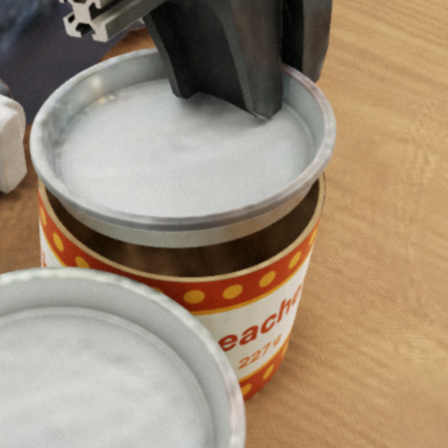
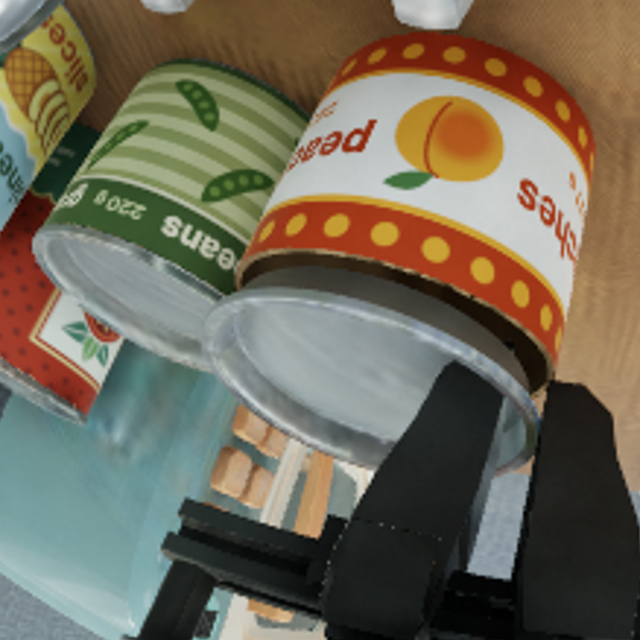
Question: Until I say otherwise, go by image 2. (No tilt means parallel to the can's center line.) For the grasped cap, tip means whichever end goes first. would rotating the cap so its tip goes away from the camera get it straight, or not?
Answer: no

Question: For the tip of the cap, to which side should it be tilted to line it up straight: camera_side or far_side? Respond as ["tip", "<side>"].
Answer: ["tip", "camera_side"]

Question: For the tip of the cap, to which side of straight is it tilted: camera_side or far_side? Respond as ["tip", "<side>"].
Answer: ["tip", "far_side"]

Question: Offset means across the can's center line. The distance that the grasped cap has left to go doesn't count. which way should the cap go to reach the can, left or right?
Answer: right

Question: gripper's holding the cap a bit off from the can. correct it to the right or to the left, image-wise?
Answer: to the right

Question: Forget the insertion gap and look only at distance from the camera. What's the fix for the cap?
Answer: Move it toward the camera.

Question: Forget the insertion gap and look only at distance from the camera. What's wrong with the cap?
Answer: Too far from the camera.

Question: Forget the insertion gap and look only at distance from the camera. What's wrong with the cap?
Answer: Too far from the camera.
